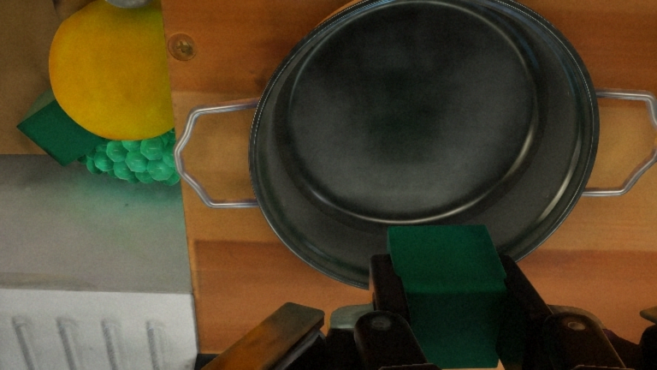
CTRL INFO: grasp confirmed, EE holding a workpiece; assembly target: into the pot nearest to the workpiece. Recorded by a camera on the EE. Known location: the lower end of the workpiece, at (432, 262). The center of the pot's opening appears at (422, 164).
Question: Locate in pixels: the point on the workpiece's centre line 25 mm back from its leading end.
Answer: (447, 322)
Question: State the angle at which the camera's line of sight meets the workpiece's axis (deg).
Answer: 41 deg
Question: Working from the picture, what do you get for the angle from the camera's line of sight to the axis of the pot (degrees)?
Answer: 31 deg
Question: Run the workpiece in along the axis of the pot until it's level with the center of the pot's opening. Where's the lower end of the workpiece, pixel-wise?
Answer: (429, 250)
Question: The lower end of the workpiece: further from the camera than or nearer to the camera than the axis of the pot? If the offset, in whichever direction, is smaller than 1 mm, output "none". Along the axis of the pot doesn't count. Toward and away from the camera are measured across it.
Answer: Further
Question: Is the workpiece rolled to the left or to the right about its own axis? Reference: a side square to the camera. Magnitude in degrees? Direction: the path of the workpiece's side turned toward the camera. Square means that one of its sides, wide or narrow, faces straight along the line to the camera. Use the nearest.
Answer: Right, 15 deg
